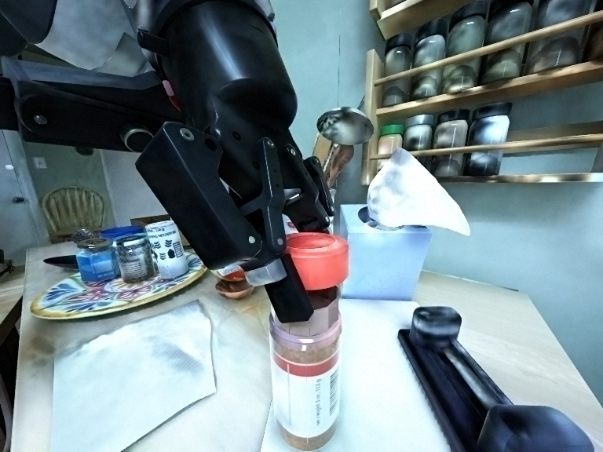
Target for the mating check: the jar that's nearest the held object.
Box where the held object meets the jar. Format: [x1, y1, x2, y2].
[240, 230, 370, 360]
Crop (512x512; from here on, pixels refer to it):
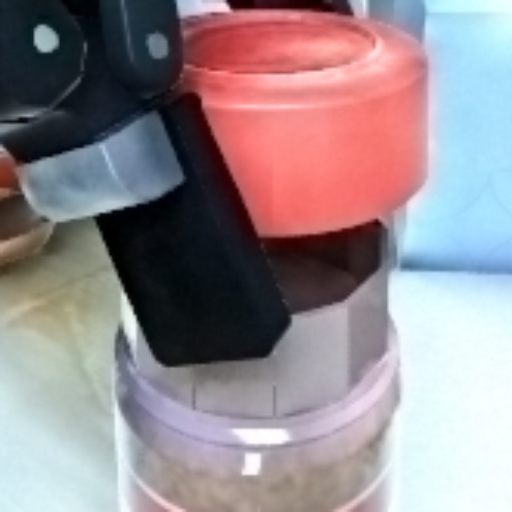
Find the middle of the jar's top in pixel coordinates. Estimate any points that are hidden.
[255, 237]
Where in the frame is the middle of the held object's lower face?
[268, 153]
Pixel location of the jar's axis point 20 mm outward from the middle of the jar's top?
[253, 135]
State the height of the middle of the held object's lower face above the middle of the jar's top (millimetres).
16.6 mm
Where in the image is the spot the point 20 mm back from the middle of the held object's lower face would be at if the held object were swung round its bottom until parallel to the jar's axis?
[267, 45]
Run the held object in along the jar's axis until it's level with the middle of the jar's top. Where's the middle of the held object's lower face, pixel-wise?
[268, 238]
